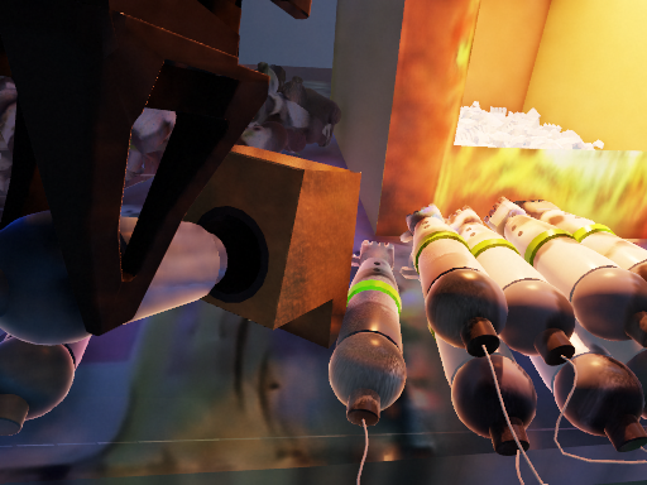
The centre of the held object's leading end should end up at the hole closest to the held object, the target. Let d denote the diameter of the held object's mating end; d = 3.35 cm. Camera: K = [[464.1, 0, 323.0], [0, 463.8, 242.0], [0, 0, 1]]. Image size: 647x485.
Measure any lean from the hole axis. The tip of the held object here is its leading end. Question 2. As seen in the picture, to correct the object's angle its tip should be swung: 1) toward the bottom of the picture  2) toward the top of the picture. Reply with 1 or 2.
2

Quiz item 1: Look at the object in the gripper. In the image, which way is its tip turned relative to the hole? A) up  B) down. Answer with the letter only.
B
